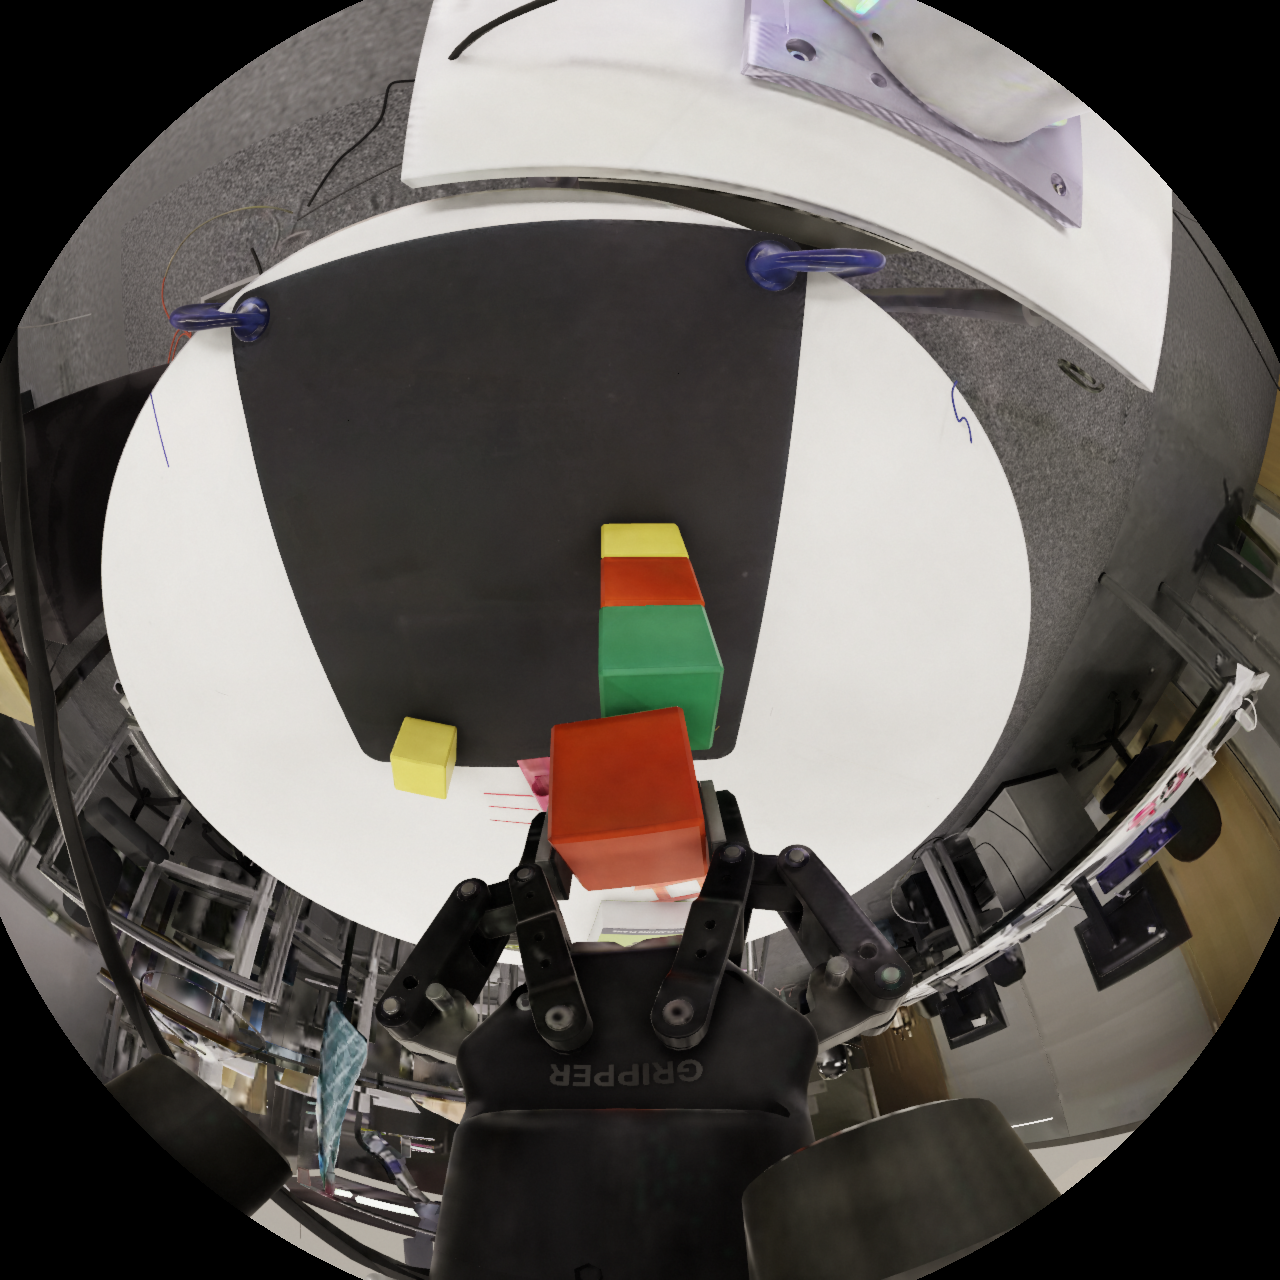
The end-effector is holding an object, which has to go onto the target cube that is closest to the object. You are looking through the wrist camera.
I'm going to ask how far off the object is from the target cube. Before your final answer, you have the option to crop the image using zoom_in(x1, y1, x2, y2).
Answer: zoom_in(440, 540, 810, 910)
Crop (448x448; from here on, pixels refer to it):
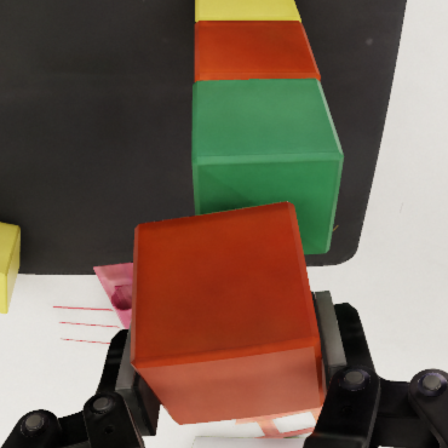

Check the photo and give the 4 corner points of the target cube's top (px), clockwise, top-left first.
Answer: [194, 162], [344, 157], [328, 255], [200, 261]

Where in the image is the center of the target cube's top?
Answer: [267, 213]

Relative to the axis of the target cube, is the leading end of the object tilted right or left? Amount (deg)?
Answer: 0°

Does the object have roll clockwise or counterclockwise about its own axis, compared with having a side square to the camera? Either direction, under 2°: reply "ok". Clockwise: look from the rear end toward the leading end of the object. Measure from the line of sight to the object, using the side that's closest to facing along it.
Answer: counterclockwise

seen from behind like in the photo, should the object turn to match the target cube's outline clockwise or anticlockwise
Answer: clockwise

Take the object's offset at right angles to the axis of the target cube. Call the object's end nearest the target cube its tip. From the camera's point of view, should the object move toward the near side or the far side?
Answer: Toward the near side.

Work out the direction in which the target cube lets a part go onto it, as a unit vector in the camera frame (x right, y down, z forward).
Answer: [-0.07, -0.59, 0.81]

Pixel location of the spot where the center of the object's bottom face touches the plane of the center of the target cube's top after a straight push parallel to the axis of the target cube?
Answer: [224, 229]

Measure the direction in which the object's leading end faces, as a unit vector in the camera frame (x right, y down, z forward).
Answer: [-0.08, -0.65, 0.75]

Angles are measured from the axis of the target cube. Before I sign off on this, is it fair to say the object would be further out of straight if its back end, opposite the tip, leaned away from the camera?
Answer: Yes

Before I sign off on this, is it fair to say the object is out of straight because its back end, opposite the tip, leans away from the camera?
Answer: Yes

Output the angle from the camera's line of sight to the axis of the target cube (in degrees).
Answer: 46°

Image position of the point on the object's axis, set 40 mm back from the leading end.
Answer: [234, 362]

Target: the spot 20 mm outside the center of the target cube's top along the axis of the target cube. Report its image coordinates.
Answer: [273, 257]

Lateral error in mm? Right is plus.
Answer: -15.5 mm

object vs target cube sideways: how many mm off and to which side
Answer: 15.5 mm, left

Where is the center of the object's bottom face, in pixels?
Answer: [225, 255]
